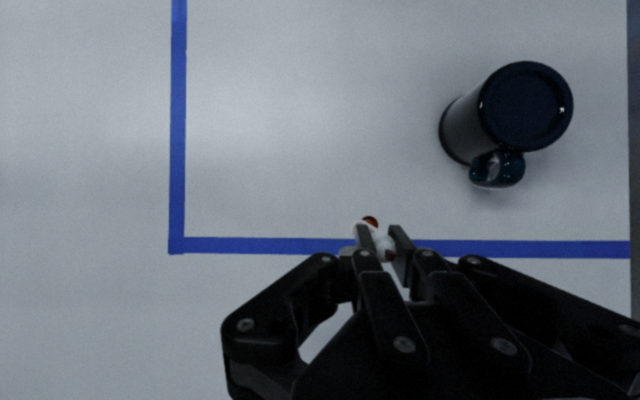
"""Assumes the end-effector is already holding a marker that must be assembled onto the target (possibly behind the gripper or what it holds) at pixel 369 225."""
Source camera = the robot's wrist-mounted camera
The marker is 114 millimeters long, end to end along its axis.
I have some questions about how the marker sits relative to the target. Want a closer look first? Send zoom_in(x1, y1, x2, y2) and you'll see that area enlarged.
zoom_in(320, 160, 420, 260)
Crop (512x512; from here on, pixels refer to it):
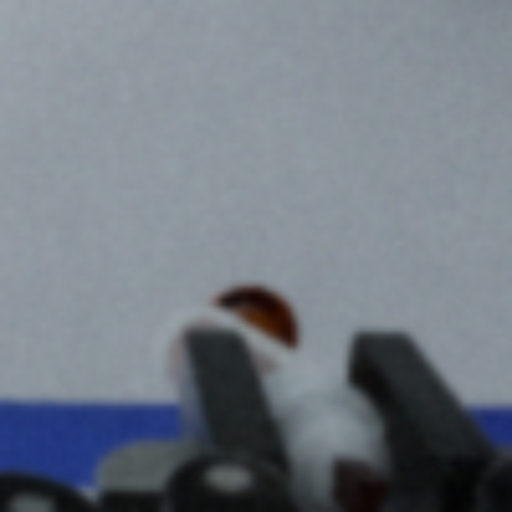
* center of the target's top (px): (253, 337)
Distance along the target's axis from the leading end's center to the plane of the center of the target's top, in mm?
Hard to tell from nearly end-on: probably 0 to 21 mm. A look from the side would help.
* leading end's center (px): (203, 352)
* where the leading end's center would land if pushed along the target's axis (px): (201, 350)
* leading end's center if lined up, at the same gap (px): (256, 339)
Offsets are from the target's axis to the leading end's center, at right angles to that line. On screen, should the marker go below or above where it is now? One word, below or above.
above
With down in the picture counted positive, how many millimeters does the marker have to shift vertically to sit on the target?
-2.4 mm
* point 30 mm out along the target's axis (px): (278, 353)
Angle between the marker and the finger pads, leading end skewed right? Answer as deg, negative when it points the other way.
-1
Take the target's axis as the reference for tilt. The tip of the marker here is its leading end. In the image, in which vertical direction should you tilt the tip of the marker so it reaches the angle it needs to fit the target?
Down
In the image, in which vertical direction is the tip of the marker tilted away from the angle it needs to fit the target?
Up
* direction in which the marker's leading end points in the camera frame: [0.01, -0.02, 1.00]
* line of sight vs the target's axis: 9°
